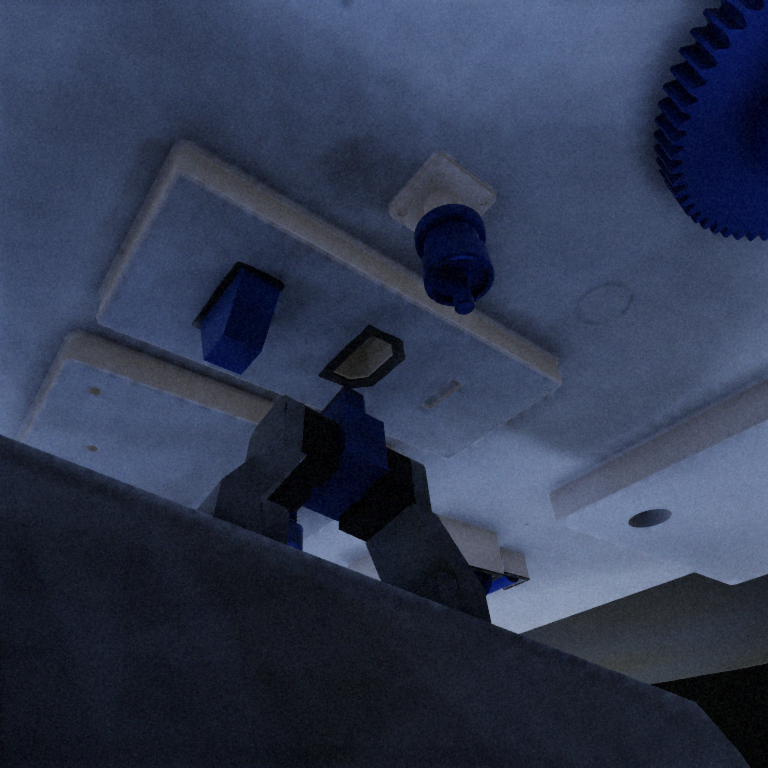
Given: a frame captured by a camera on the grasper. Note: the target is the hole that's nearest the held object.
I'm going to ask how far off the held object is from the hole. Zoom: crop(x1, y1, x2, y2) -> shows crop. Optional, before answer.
crop(250, 260, 520, 530)
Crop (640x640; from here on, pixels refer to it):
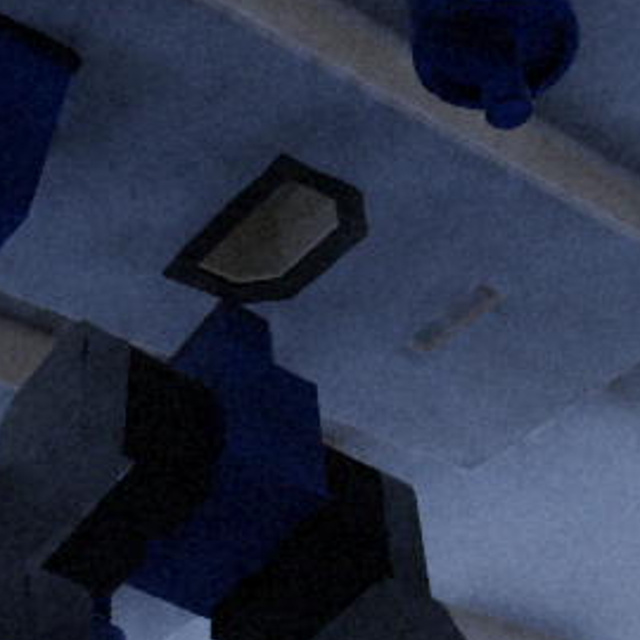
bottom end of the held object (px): [212, 359]
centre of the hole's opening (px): [274, 241]
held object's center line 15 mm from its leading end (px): [213, 453]
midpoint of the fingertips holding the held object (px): [212, 432]
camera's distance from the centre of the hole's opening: 15.3 cm
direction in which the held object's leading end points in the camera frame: [-0.07, -0.61, 0.79]
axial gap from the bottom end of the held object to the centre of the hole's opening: 0.99 cm
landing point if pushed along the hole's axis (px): [211, 291]
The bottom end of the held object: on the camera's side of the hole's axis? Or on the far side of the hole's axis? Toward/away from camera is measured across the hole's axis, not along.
far side
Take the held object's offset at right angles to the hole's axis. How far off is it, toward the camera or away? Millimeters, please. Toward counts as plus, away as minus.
-8.6 mm
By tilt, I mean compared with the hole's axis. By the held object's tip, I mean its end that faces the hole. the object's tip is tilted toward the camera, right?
no
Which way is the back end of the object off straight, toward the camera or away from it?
Toward the camera, by 13°.
